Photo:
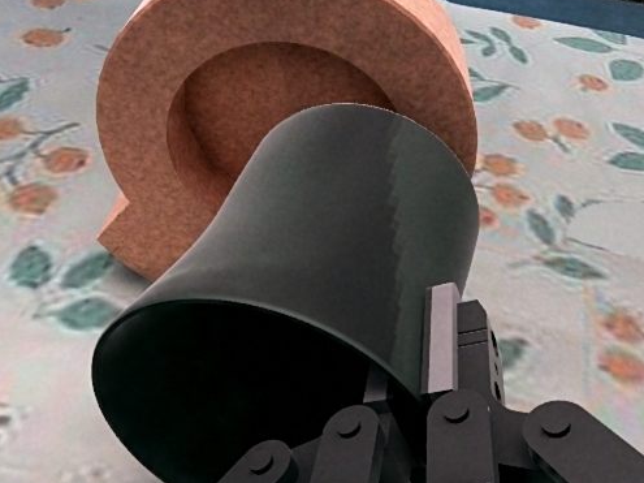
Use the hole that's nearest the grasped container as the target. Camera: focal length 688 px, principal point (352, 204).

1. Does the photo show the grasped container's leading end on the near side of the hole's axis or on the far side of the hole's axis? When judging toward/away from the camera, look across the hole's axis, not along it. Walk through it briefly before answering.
Leading end at (361, 207), hole at (286, 152)
Gap along the axis ≈ 13.9 mm
Pushed straight in, it lands at (362, 183)
Its miss has a component of 19.2 px to the far side
Scale that way ≈ 2.24 px/mm
Offset = 19.2 / 2.24 = 8.6 mm
So: far side
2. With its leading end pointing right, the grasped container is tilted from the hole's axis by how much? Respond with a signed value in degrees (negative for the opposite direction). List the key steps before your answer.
Leading end at (361, 207)
50 mm back along its center line: (319, 305)
If it were straight, that would be at (353, 315)
The difference has a component of 35.7 px left
At about 3.42 px/mm, that's 35.7 / 3.42 = 10.4 mm
Its rear end leans asin(10.4 / 50) = 12° that way, so its leading end points right
So: 12
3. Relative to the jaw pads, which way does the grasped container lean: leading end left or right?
right
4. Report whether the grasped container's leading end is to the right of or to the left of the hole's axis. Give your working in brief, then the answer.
Leading end at (361, 207), hole at (286, 152)
Gap along the axis ≈ 13.9 mm
Pushed straight in, it lands at (362, 183)
Its miss has a component of 80.2 px right
Scale that way ≈ 2.79 px/mm
Offset = 80.2 / 2.79 = 28.7 mm
So: right
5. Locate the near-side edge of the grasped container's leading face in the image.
(381, 106)
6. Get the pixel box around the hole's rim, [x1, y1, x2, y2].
[166, 42, 406, 241]
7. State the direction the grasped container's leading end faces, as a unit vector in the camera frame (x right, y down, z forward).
[0.26, -0.57, 0.78]
